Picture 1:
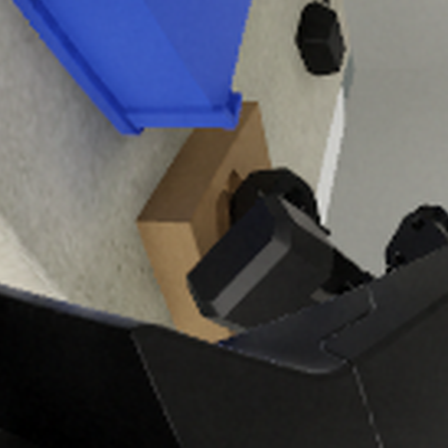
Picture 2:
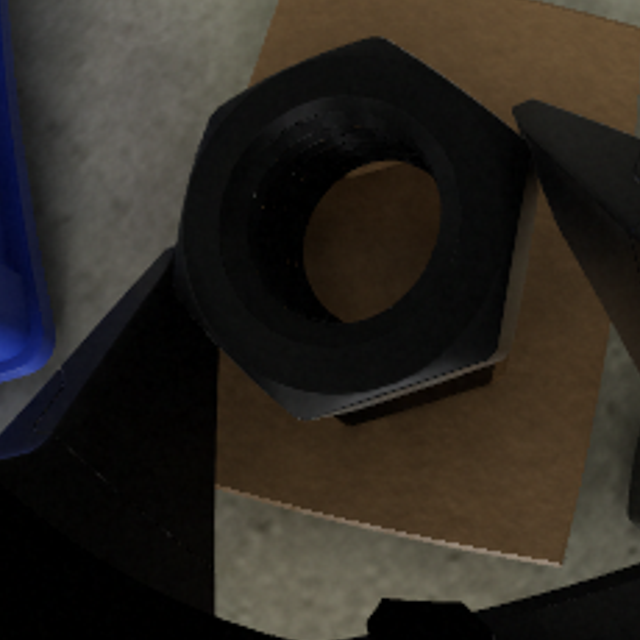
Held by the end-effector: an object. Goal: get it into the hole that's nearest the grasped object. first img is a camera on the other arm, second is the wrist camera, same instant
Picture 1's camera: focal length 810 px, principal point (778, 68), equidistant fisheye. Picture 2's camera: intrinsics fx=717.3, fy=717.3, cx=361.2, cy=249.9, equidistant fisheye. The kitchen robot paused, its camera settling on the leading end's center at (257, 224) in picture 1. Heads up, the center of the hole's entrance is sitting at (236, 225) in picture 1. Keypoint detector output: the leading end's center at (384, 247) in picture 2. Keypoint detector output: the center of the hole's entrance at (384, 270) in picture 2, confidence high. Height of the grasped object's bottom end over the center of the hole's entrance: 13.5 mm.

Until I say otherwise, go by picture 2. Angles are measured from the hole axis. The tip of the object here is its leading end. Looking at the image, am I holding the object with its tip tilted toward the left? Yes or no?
No

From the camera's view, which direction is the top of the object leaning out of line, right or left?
Left

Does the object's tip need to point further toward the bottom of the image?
Yes

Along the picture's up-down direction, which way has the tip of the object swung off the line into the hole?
Upward

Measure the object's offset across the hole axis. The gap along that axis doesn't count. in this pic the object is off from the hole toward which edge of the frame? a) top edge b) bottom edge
a

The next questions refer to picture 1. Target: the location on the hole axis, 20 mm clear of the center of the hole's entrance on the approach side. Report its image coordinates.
(266, 226)

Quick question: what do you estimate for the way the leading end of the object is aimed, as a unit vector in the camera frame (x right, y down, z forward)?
[-0.99, 0.14, 0.00]

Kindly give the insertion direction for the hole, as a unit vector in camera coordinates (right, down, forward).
[-0.96, 0.00, -0.27]

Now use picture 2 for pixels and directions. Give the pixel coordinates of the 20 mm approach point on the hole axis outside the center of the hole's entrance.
(386, 243)

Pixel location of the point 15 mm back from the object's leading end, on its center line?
(361, 234)

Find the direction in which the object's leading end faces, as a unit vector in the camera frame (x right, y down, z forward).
[0.29, 0.15, 0.95]

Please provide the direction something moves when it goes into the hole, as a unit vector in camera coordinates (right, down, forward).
[0.02, 0.27, 0.96]

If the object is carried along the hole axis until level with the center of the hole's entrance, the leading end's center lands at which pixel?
(383, 265)

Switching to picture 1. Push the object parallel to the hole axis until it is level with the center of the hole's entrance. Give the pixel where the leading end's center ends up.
(236, 224)

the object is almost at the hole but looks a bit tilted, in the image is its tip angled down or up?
its tip is angled down.

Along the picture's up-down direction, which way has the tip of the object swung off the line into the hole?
Downward
